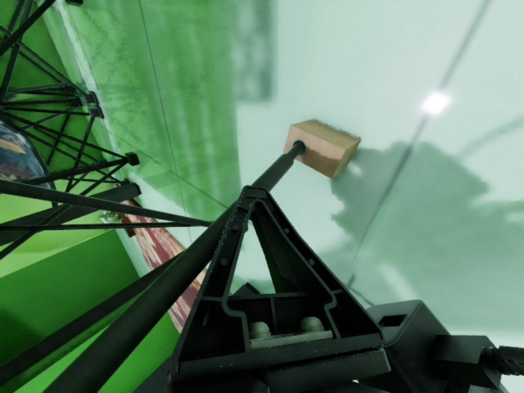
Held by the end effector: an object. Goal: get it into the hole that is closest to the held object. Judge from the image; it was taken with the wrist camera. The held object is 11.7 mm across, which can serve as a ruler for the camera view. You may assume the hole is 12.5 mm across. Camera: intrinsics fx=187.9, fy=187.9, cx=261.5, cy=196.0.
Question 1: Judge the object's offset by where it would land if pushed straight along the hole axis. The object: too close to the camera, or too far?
Too close

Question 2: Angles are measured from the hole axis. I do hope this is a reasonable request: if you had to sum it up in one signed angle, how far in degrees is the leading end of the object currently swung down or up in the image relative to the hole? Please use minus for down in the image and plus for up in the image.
+13°

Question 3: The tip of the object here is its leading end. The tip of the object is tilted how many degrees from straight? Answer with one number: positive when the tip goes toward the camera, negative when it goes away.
-2°

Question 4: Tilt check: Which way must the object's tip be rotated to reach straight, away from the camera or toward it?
The tip must be rotated 2° toward the camera.

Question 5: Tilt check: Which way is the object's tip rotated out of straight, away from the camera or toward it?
The tip is rotated 2° away from the camera.
